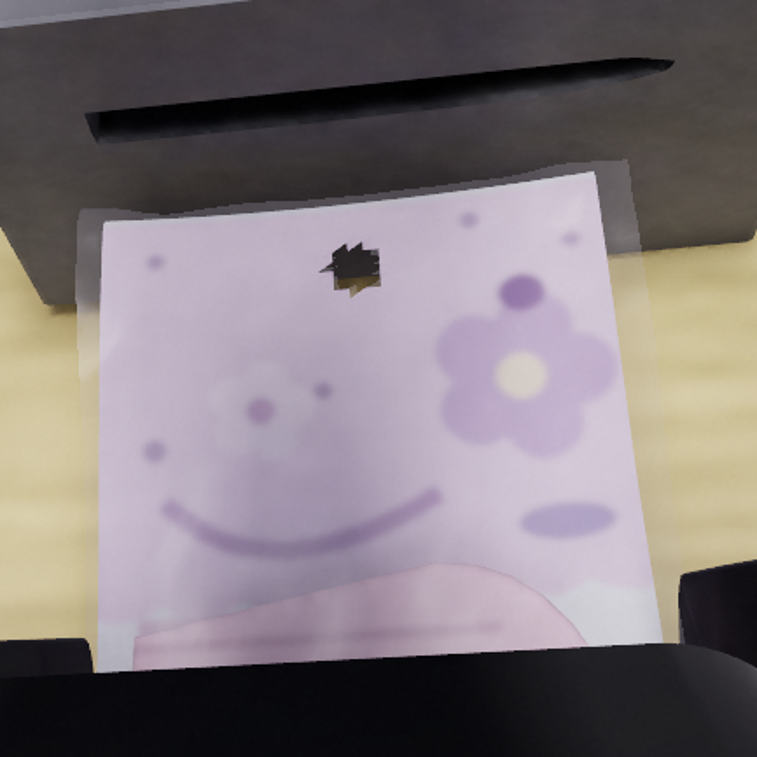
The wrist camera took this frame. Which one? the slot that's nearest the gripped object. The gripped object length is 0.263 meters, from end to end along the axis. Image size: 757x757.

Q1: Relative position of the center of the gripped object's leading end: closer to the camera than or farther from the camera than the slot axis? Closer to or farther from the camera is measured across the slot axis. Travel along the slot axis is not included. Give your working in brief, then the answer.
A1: Leading end at (349, 187), slot at (375, 100)
Gap along the axis ≈ 4.7 mm
Pushed straight in, it lands at (346, 154)
Its miss has a component of 50.9 px farther from the camera
Scale that way ≈ 5.5 px/mm
Offset = 50.9 / 5.5 = 9.3 mm
=> Farther
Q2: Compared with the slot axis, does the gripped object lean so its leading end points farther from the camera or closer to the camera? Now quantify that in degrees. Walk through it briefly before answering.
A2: Leading end at (349, 187)
50 mm back along its center line: (382, 595)
If it were straight, that would be at (378, 593)
The difference has a component of 2.8 px farther from the camera
At about 2.83 px/mm, that's 2.8 / 2.83 = 1.0 mm
Its rear end leans asin(1.0 / 50) = 1° that way, so its leading end points closer to the camera
=> Closer, 1°
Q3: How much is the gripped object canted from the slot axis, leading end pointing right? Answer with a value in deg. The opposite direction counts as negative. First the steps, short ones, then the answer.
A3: Leading end at (349, 187)
50 mm back along its center line: (382, 595)
If it were straight, that would be at (378, 593)
The difference has a component of 2.9 px right
At about 9.76 px/mm, that's 2.9 / 9.76 = 0.3 mm
Its rear end leans asin(0.3 / 50) = 0° that way
=> 0
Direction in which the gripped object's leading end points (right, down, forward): [-0.05, -0.93, 0.37]
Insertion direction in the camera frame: [-0.04, -0.92, 0.39]
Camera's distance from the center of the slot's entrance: 14.4 cm
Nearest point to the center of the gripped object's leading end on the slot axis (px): (378, 134)
